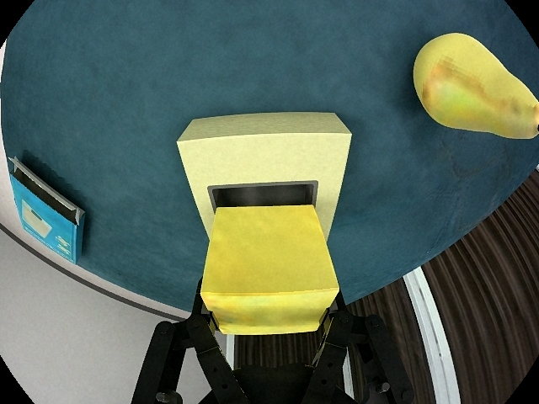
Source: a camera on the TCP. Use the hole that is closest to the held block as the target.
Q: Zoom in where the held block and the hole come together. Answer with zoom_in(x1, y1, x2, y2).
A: zoom_in(120, 130, 340, 350)
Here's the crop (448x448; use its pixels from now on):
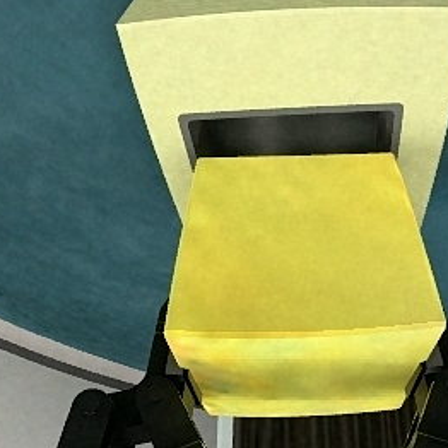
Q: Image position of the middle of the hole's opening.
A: (295, 185)
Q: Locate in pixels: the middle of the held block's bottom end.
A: (297, 219)
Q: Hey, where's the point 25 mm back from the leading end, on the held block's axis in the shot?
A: (299, 269)
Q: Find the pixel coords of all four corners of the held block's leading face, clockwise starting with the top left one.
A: (197, 154), (395, 150), (373, 265), (222, 269)
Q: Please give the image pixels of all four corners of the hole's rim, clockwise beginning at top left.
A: (186, 119), (396, 110), (378, 234), (220, 240)
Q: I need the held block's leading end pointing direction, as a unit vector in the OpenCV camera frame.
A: [-0.04, -0.62, 0.78]
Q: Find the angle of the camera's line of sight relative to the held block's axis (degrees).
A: 48
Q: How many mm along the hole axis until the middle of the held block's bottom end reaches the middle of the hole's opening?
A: 7.5 mm
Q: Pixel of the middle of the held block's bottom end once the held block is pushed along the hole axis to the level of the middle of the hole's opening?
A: (297, 204)
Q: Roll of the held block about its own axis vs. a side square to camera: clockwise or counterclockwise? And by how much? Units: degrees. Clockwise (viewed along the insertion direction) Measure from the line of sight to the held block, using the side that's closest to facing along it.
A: 1° clockwise
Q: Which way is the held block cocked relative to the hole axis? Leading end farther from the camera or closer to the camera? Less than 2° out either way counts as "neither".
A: farther
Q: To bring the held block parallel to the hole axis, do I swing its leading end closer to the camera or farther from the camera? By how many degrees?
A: 4° closer
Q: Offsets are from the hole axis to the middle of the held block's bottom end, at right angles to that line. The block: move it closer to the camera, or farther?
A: Closer
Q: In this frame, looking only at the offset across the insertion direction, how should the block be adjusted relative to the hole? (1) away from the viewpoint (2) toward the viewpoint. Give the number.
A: 2
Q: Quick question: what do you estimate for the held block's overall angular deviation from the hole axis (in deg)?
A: 4
